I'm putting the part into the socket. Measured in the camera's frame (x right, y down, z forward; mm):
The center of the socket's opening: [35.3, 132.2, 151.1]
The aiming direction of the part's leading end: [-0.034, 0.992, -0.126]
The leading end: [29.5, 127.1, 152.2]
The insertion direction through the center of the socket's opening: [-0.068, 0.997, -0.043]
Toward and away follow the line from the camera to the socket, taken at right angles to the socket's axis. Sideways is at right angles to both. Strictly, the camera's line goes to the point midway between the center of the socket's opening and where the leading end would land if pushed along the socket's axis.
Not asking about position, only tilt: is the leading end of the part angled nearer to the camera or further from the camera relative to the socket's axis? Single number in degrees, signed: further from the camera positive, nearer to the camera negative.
-4.1

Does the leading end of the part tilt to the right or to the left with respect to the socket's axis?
Right

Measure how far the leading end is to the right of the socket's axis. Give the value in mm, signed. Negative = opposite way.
-6.2
